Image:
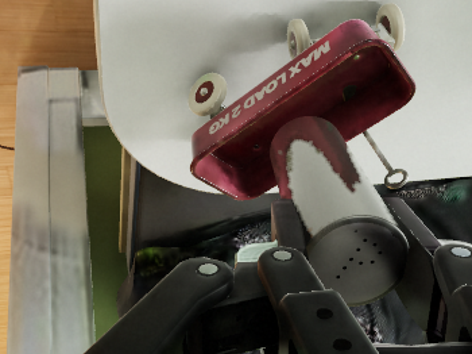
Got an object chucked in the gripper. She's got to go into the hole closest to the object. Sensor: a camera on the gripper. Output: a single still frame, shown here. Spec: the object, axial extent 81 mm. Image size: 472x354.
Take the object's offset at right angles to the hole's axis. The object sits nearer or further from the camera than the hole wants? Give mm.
Nearer, 2.2 mm.
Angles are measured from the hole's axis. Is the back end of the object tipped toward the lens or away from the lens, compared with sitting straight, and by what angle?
Toward the lens, 29°
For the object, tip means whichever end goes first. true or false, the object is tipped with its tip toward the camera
false
